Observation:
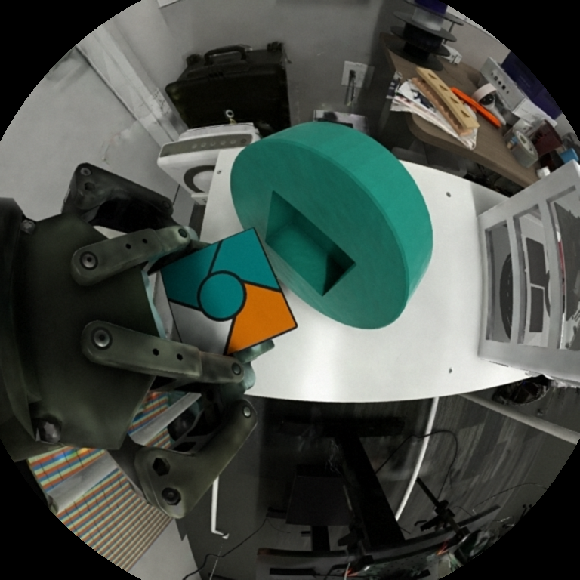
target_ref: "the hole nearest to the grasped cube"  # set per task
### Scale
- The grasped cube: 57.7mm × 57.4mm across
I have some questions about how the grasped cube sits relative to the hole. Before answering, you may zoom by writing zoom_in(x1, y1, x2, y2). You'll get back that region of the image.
zoom_in(140, 130, 400, 390)
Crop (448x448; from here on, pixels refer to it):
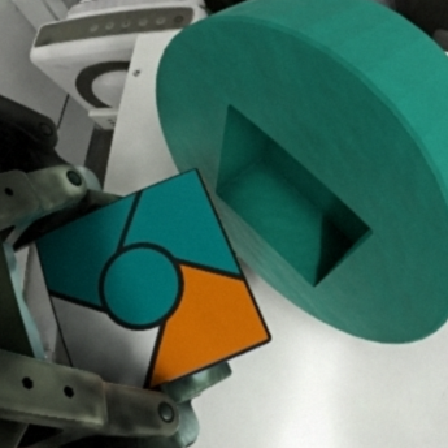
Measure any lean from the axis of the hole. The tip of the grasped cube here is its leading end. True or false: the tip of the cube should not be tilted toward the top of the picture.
False
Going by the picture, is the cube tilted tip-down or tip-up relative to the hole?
tip-down
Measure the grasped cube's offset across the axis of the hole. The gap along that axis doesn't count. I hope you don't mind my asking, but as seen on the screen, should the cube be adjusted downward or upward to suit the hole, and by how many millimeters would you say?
Upward, 5.9 mm
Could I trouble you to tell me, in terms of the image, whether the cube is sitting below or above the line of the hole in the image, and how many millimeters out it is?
Below, 5.9 mm
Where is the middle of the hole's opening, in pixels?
(278, 207)
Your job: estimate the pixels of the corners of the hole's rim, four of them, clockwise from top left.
(228, 102), (374, 232), (313, 287), (215, 193)
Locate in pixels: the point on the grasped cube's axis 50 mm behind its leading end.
(107, 322)
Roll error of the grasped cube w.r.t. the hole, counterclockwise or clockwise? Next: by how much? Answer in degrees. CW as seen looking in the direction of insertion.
0°
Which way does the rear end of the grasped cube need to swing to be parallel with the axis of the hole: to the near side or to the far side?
near side
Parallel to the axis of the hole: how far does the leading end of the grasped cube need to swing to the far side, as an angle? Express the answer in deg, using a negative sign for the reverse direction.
12
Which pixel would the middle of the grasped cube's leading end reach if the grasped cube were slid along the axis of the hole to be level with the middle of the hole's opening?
(285, 221)
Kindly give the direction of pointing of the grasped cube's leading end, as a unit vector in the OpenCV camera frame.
[0.91, -0.38, 0.13]
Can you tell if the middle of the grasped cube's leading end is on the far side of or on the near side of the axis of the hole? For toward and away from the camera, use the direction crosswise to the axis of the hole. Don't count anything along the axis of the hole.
far side
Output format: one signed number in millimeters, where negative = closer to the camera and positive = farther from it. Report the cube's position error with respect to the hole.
3.2
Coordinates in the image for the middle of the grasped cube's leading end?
(233, 269)
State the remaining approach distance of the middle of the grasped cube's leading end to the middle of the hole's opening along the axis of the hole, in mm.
28.2 mm
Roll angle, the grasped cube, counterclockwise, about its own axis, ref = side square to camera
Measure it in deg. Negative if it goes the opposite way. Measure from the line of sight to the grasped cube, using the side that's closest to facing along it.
12
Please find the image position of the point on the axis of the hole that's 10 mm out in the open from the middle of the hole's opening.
(260, 223)
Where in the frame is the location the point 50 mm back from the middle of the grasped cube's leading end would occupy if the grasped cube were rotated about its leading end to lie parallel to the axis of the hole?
(130, 367)
